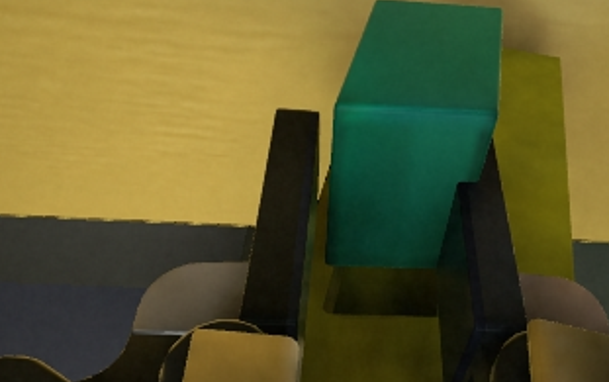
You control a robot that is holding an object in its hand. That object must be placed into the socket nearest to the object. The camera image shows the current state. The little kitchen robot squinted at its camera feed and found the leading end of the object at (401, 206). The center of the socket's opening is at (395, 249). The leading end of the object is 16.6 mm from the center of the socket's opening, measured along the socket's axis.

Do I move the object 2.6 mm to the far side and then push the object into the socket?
No. Swing the object's tail end 3° to the near side, pivoting on its leading end. Then make that move, and push it straight in.
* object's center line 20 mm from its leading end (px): (413, 121)
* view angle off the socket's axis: 38°
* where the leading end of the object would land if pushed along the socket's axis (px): (393, 259)
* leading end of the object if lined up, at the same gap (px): (404, 196)
